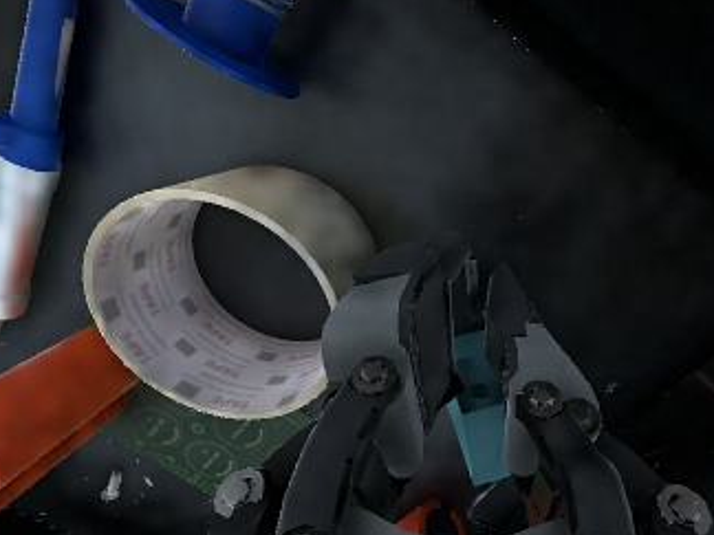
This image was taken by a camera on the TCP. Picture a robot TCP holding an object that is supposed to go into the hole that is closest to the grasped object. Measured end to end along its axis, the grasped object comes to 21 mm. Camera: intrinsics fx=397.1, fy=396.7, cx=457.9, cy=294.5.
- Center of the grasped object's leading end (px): x=477, y=318
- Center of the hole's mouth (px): x=480, y=390
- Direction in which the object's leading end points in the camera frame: [0.11, 0.93, 0.34]
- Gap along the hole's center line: 29.3 mm
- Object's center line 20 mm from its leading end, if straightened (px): x=469, y=263
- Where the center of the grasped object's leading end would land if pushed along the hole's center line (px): x=486, y=389
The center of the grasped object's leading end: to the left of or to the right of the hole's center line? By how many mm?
Right, 2.3 mm
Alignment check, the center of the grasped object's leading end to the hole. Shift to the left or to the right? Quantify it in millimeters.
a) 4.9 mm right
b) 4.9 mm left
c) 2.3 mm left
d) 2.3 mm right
c
